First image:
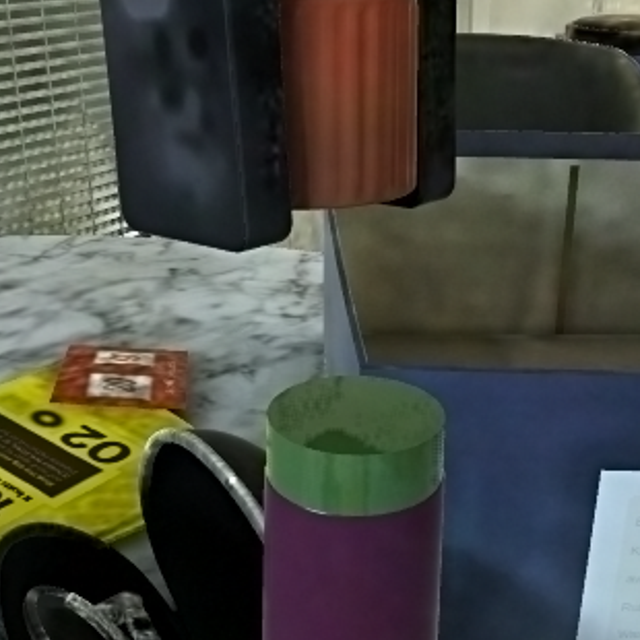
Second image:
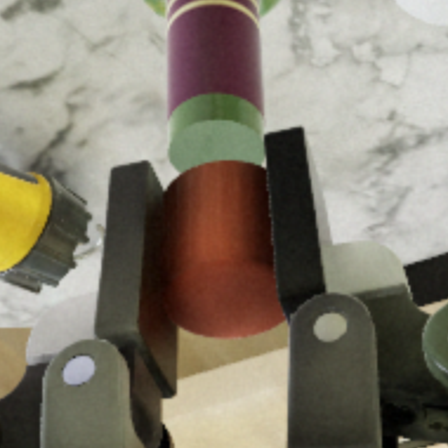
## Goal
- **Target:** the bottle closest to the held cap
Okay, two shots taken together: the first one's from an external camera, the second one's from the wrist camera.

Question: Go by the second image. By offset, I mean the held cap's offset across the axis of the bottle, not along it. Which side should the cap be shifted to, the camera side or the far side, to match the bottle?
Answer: The far side, 12.3 mm.
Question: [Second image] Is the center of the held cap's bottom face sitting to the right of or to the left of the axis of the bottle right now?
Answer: Right
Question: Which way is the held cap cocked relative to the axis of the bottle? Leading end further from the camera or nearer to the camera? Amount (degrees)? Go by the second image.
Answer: Further, 3.3°
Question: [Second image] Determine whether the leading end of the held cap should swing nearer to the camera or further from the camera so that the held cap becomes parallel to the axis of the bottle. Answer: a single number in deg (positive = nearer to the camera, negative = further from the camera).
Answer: 3.3
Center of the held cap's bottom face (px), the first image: [312, 188]
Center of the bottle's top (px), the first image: [355, 411]
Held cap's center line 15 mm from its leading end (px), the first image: [309, 54]
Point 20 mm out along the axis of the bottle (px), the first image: [359, 244]
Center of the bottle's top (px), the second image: [217, 153]
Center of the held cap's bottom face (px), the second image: [226, 204]
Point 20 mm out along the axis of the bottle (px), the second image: [219, 230]
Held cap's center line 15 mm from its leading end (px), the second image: [229, 269]
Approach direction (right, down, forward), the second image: [-0.07, -0.74, 0.67]
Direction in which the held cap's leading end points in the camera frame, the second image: [-0.07, -0.70, 0.71]
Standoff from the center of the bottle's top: 23.3 mm
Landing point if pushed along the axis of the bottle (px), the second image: [223, 112]
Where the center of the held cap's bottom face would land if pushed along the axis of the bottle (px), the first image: [312, 371]
